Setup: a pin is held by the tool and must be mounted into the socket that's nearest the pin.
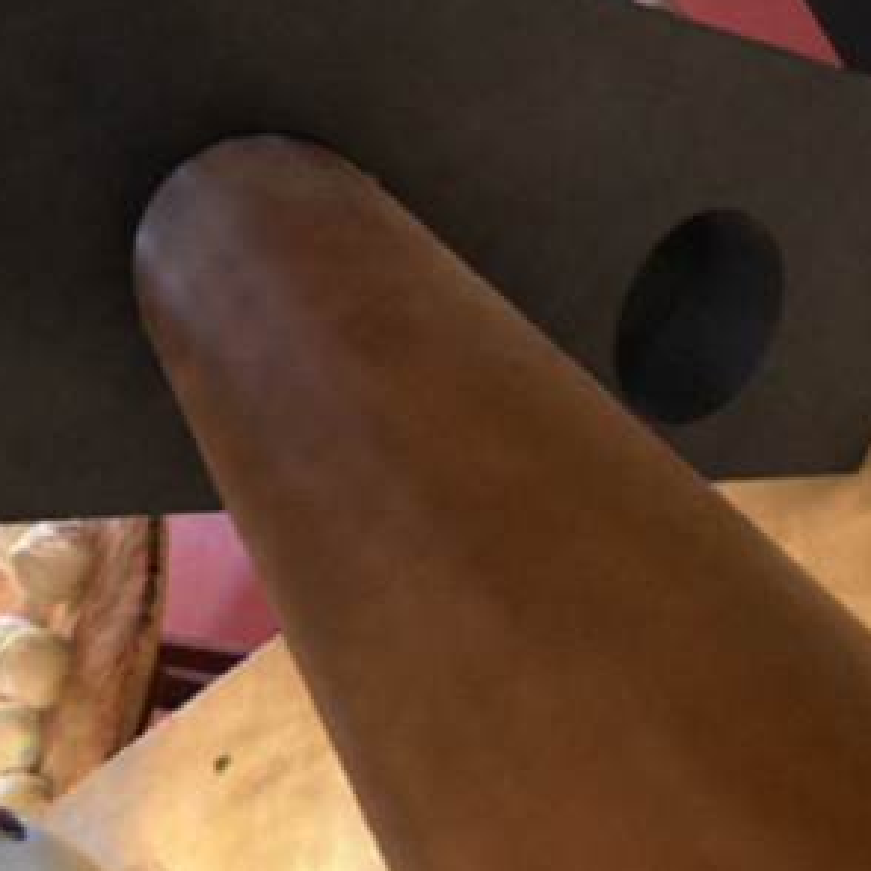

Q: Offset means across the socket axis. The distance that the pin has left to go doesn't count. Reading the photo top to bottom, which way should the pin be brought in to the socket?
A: Toward the bottom
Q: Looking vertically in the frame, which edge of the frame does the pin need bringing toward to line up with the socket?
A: The bottom edge
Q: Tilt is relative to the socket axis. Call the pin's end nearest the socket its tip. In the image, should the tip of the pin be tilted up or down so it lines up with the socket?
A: down
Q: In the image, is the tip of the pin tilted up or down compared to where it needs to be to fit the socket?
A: up
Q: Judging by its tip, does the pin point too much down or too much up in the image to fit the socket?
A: up
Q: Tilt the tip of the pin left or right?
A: Left
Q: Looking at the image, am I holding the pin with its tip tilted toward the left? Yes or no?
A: No
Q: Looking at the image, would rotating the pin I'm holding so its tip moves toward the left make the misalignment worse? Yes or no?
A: No
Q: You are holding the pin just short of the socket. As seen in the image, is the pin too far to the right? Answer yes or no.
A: No
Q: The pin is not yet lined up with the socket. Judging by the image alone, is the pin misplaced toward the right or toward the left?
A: Toward the left
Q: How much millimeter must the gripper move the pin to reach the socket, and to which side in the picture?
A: 1.3 mm to the right
